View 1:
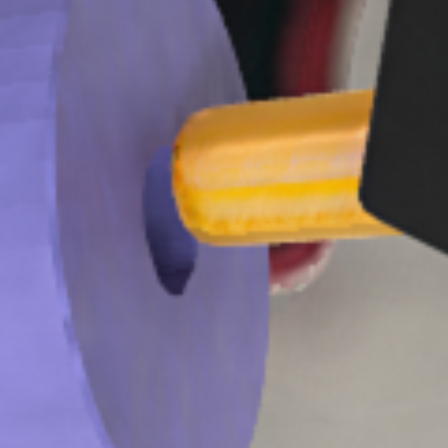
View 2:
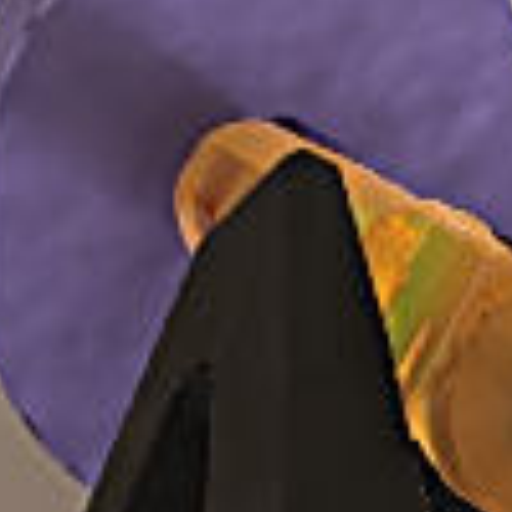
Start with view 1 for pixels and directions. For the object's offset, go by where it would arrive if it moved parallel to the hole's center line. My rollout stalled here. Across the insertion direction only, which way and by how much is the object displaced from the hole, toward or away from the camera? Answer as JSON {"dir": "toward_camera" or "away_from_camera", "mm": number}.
{"dir": "away_from_camera", "mm": 3}
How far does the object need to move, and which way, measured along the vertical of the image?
4 mm toward the bottom
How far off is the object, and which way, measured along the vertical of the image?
4 mm toward the top
